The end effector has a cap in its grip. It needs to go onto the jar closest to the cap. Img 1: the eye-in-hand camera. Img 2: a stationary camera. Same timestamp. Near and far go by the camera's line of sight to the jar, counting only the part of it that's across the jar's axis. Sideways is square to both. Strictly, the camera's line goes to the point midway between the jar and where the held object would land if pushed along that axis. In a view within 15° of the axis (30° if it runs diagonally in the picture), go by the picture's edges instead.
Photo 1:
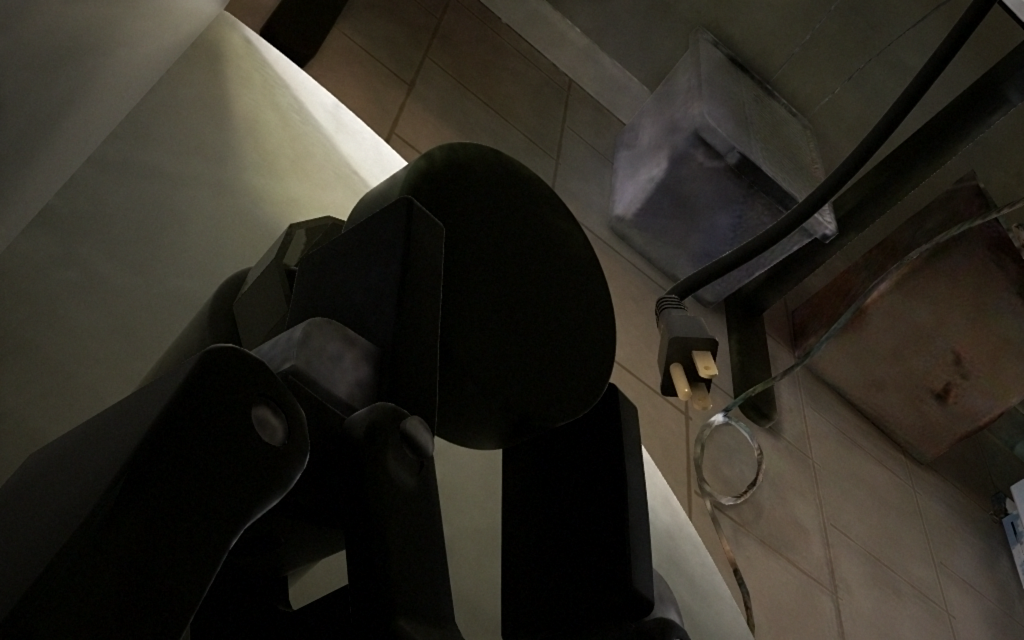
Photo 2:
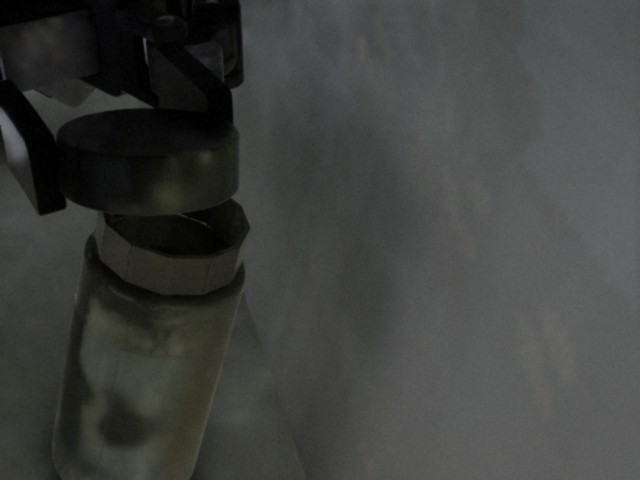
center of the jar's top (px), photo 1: (382, 311)
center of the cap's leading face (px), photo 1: (451, 312)
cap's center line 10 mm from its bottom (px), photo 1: (496, 288)
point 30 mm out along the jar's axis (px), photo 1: (505, 183)
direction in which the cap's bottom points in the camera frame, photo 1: [-0.69, 0.36, 0.63]
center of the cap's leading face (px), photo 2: (150, 185)
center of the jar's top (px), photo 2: (176, 214)
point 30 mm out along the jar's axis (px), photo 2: (197, 112)
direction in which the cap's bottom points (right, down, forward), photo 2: [-0.04, 0.93, 0.38]
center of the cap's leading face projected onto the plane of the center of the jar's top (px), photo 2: (145, 211)
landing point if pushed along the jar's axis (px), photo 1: (421, 343)
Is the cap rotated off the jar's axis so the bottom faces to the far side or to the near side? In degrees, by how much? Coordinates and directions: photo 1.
far side, 12°
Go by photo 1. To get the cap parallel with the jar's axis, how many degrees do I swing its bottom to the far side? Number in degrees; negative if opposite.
-12
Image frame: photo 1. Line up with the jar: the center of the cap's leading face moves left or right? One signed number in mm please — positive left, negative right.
8
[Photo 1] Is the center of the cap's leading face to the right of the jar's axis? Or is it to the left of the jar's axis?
right
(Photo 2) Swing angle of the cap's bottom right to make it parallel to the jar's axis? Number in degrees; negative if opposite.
-11
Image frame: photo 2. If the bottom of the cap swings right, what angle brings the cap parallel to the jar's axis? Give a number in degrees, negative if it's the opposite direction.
-11
